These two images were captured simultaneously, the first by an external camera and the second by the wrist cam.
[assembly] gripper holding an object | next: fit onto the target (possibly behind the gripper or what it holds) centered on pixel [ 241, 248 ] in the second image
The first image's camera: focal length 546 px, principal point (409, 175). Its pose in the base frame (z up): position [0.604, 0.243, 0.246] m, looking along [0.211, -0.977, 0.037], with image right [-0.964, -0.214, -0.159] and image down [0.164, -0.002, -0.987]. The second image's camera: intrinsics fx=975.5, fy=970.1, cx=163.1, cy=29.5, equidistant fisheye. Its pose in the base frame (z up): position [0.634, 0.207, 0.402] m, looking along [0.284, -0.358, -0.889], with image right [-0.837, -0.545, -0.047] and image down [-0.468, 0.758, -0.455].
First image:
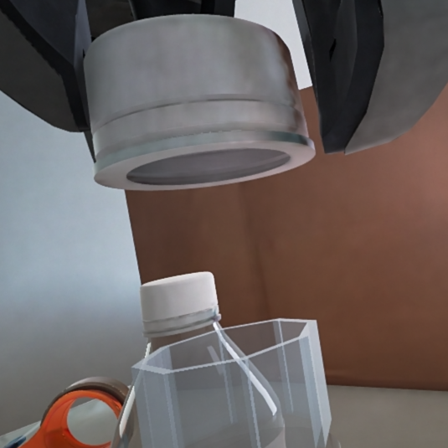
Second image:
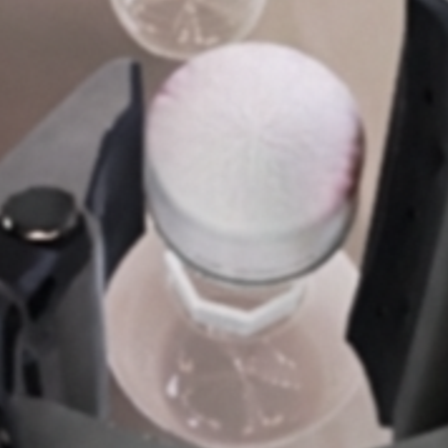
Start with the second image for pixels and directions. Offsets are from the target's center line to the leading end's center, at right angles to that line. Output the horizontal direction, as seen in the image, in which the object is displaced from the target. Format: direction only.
right
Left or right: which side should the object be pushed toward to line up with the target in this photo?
left
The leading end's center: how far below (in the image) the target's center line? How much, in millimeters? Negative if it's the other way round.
-2.8
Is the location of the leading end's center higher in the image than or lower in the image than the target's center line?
higher
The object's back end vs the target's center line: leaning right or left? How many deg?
right, 0.4 degrees
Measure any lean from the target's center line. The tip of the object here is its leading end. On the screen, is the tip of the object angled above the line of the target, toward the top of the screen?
No
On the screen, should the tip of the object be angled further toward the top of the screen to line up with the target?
Yes
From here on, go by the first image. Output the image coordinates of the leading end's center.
(212, 168)
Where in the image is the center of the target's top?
(230, 341)
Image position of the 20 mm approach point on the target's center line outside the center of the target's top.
(211, 213)
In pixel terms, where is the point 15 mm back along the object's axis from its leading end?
(199, 80)
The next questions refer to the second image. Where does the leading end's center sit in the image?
(253, 188)
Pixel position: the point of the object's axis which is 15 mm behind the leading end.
(257, 146)
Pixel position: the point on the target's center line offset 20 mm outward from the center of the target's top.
(244, 218)
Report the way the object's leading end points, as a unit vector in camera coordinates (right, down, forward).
[0.04, 0.54, 0.84]
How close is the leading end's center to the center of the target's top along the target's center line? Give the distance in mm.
27.3 mm
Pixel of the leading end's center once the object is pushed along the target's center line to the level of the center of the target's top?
(247, 233)
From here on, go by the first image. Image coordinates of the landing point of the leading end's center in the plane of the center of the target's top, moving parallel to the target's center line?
(237, 336)
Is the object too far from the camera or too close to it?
Too far from the camera, by 2.8 mm.
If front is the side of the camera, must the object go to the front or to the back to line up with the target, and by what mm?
To the front, 2.8 mm.
